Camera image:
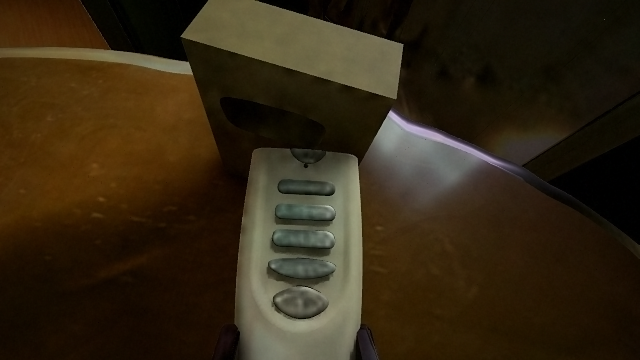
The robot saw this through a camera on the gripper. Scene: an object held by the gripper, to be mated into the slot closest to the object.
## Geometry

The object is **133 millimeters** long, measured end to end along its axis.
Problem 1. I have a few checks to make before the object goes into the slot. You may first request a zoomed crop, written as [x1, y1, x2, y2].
[80, 10, 430, 360]
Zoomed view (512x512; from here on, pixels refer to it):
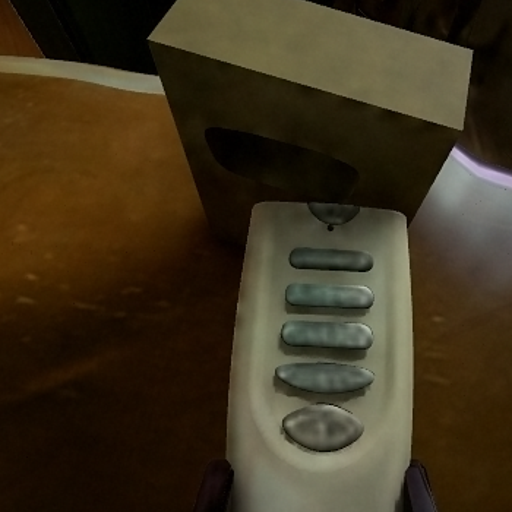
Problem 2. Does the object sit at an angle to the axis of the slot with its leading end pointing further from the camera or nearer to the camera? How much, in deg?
8° nearer
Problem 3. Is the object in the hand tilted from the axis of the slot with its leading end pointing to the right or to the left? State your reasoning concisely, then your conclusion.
Leading end at [329, 214]
50 mm back along its center line: [323, 374]
If it were straight, that would be at [282, 366]
The difference has a component of 44.4 px to the right
At about 3.56 px/mm, that's 44.4 / 3.56 = 12.5 mm
Its tail end leans asin(12.5 / 50) = 14° that way, so its leading end points to the left
Answer: left
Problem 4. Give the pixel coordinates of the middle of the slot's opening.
[282, 167]
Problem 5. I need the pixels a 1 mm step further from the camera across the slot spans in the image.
1.7
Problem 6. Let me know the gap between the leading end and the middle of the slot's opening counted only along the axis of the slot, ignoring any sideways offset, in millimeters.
13.2
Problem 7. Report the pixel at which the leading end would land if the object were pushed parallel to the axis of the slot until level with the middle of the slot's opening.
[339, 182]
